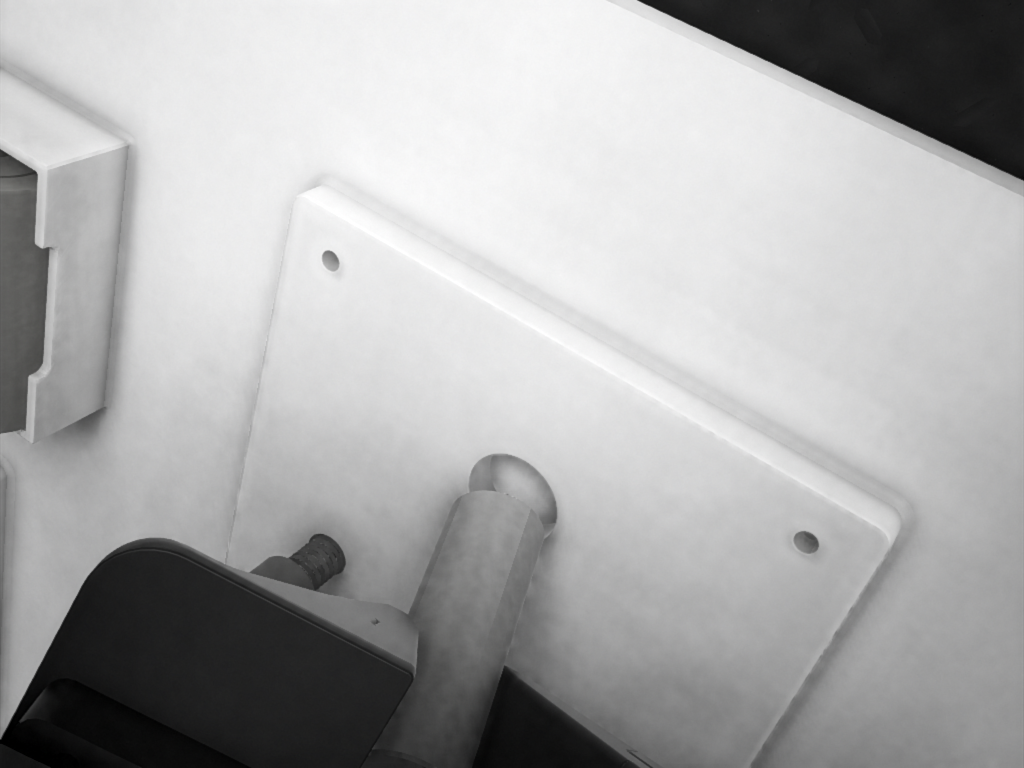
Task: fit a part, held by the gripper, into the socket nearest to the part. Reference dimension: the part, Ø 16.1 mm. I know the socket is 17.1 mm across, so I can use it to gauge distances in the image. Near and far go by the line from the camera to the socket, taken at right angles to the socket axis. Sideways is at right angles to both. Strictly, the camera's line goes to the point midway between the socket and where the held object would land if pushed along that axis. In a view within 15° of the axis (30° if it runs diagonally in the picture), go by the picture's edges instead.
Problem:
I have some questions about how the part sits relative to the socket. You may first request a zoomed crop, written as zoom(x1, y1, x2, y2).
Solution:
zoom(160, 318, 610, 768)
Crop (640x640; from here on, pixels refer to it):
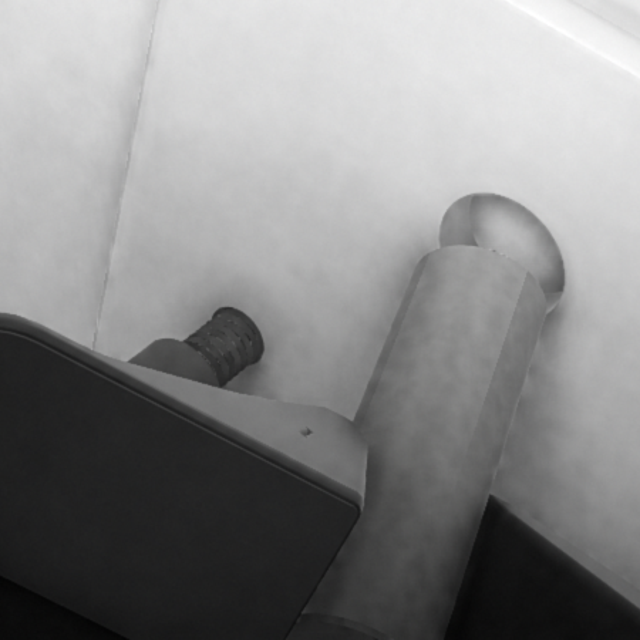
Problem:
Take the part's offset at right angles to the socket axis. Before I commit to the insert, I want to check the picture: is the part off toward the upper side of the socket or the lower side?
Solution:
It's off toward the lower side in the picture.
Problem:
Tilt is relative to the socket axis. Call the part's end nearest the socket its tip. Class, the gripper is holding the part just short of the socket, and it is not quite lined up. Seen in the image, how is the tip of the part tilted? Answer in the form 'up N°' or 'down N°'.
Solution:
up 20°
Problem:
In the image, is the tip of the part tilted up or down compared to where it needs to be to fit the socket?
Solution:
up
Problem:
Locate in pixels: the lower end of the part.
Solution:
(480, 292)
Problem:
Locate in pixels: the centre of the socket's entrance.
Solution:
(499, 259)
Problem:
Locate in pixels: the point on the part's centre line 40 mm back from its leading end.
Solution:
(374, 585)
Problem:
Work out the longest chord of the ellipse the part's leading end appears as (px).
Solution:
139 px
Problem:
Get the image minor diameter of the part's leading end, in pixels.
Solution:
90 px
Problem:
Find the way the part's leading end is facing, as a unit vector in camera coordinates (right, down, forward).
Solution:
[0.25, -0.64, 0.73]
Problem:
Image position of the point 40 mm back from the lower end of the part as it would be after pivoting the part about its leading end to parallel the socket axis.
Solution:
(270, 489)
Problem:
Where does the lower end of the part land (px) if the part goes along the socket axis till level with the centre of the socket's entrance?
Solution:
(511, 262)
